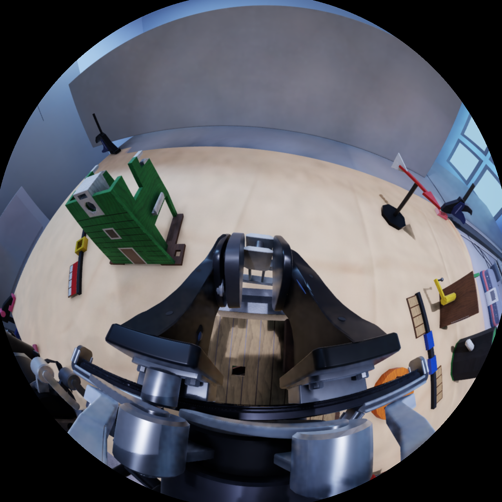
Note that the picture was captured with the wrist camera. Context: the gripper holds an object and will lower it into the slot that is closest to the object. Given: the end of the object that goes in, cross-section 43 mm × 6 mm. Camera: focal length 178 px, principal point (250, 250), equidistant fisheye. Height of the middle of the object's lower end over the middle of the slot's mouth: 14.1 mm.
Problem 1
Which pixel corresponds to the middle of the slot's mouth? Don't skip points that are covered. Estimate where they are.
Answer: (253, 299)
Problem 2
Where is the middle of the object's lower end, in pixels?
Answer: (255, 282)
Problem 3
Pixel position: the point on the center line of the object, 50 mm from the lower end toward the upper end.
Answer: (258, 255)
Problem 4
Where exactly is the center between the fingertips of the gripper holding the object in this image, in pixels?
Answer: (258, 241)
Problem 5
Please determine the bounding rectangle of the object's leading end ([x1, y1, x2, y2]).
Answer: [233, 277, 277, 287]
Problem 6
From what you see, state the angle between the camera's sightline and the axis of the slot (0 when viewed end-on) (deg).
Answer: 16.1°
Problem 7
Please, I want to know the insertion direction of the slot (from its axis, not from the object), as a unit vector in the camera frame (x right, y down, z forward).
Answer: [0.00, 0.52, 0.85]
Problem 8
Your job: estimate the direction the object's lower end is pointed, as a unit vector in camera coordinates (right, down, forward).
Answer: [-0.01, 0.52, 0.85]
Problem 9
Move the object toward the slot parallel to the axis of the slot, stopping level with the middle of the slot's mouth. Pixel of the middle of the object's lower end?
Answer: (255, 287)
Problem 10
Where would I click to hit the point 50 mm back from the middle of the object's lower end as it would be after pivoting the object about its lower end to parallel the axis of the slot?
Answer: (257, 255)
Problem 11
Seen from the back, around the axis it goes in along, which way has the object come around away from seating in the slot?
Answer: Clockwise
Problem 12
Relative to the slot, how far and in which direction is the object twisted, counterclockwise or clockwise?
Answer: It's twisted 4.0° clockwise.
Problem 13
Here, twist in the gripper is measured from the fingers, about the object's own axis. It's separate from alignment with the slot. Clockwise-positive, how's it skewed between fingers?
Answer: +5.0°
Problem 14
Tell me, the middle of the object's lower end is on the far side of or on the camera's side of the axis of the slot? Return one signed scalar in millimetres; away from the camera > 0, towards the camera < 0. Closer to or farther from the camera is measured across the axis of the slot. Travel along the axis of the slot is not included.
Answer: 12.3
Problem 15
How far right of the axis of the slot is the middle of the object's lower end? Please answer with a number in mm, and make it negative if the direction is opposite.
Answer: 0.9
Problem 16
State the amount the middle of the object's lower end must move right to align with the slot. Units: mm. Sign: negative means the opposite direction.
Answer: -0.9
